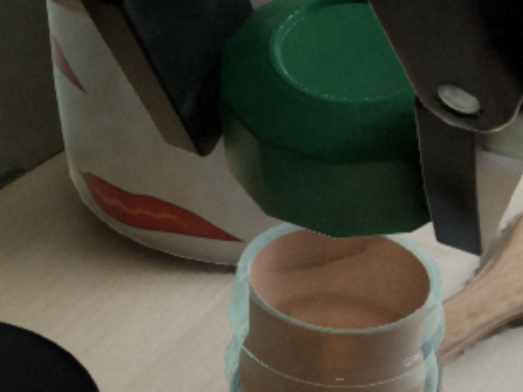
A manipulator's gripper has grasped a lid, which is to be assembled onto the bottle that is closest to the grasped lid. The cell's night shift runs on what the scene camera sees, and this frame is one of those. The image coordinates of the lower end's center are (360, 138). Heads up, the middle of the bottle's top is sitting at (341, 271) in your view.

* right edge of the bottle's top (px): (444, 281)
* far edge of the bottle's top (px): (346, 216)
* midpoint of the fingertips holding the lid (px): (351, 148)
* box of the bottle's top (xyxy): [237, 216, 444, 335]
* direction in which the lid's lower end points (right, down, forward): [-0.01, 0.59, 0.80]
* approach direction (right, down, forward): [-0.12, 0.78, 0.62]
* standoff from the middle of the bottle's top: 26.5 mm
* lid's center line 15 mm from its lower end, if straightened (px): (369, 45)
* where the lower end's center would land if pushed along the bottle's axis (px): (347, 280)
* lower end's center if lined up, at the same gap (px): (353, 130)
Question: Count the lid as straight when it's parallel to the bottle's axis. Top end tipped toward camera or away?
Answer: toward
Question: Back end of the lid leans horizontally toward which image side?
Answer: Left
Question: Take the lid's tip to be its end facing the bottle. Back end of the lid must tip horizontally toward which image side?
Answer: Right
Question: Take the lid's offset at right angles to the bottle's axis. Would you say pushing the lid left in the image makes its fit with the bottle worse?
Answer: No
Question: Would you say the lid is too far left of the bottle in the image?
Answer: No
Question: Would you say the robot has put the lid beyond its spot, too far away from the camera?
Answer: No
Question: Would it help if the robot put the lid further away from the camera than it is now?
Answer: Yes
